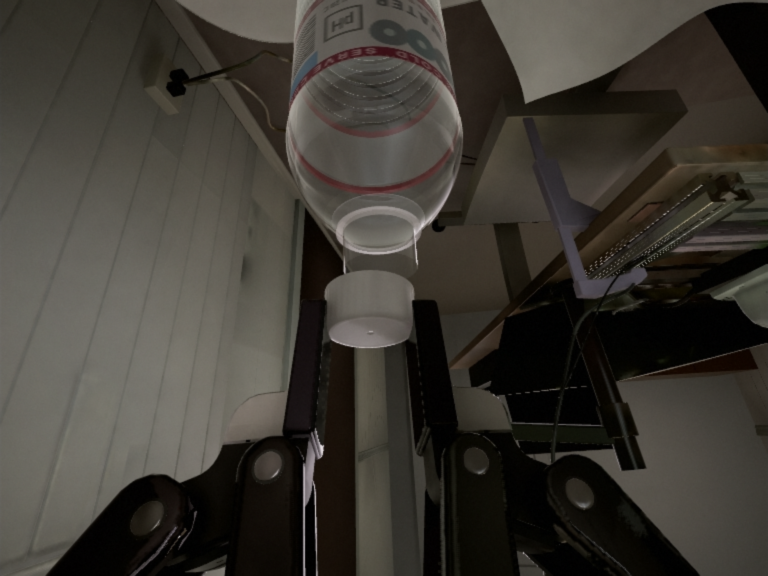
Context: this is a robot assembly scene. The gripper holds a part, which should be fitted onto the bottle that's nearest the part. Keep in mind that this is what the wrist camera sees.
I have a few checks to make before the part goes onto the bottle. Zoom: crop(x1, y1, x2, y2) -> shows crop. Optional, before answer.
crop(270, 150, 490, 370)
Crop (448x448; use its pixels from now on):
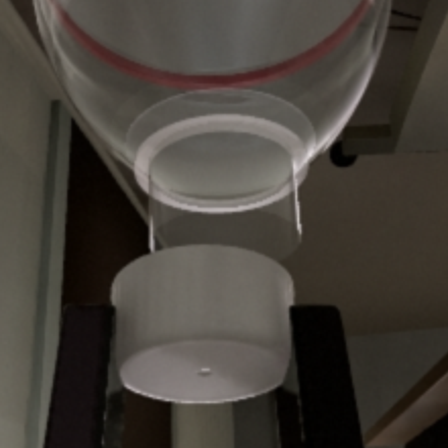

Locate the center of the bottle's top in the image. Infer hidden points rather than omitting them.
x=222, y=173

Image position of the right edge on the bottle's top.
x=309, y=171

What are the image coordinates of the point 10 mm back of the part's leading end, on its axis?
x=204, y=354

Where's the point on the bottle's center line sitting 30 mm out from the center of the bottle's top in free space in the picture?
x=229, y=349

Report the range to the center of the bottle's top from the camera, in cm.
11.3 cm

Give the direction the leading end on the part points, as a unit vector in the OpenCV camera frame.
[-0.04, -0.87, 0.50]

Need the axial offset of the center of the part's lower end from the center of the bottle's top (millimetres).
21.2

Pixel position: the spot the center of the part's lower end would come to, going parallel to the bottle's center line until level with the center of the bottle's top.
x=199, y=173

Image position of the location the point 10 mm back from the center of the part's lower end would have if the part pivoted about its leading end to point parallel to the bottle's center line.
x=204, y=357

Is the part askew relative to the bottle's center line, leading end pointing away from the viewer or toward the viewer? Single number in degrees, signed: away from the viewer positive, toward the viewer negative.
8

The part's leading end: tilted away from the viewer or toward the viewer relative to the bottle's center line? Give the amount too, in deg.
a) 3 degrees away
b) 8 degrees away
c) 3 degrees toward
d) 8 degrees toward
b

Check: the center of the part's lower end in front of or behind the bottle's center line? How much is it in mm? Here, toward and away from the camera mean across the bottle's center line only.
0.2 mm in front

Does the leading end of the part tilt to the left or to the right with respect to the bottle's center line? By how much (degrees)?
0 degrees
